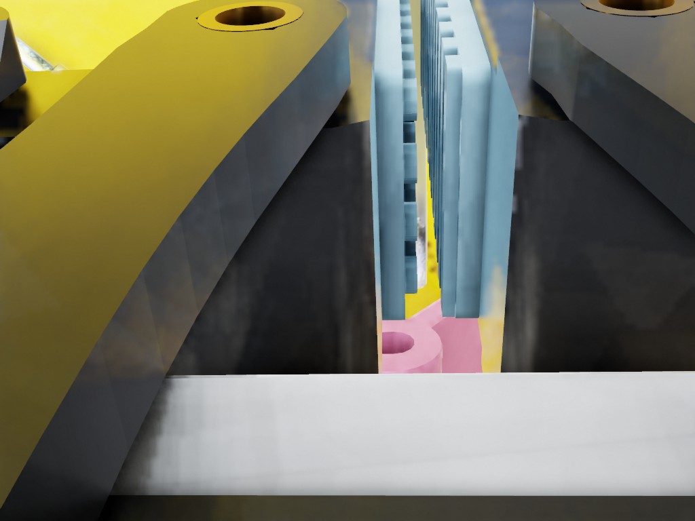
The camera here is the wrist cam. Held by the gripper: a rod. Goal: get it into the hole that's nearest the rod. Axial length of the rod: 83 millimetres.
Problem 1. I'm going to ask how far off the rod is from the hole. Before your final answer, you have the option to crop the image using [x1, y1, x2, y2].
[170, 80, 580, 490]
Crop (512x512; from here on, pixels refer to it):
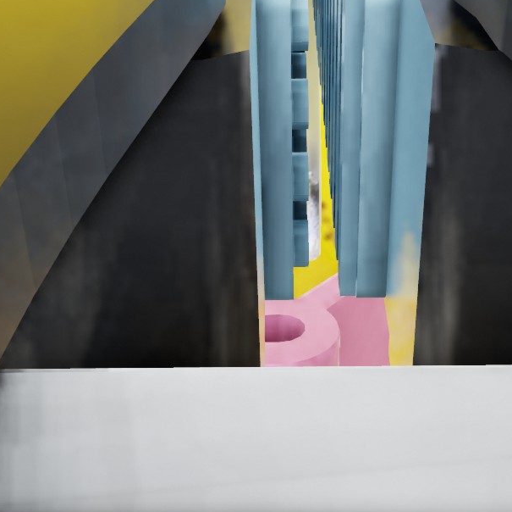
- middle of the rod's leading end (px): x=307, y=255
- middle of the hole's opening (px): x=273, y=328
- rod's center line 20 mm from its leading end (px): x=309, y=123
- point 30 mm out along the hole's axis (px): x=272, y=132
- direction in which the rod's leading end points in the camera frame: [0.04, 0.84, 0.54]
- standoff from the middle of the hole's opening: 0.0135 m
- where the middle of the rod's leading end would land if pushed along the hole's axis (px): x=306, y=340
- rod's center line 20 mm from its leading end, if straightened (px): x=309, y=115

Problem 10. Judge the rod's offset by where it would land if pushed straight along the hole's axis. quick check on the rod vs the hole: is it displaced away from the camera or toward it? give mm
toward the camera, 3.3 mm

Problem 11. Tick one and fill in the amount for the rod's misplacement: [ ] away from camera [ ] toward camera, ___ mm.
Toward camera, 3.3 mm

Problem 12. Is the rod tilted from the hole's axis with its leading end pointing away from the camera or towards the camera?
away

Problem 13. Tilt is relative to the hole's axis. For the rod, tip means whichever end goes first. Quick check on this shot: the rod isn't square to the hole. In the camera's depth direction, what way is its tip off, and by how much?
Away from the camera, 7°
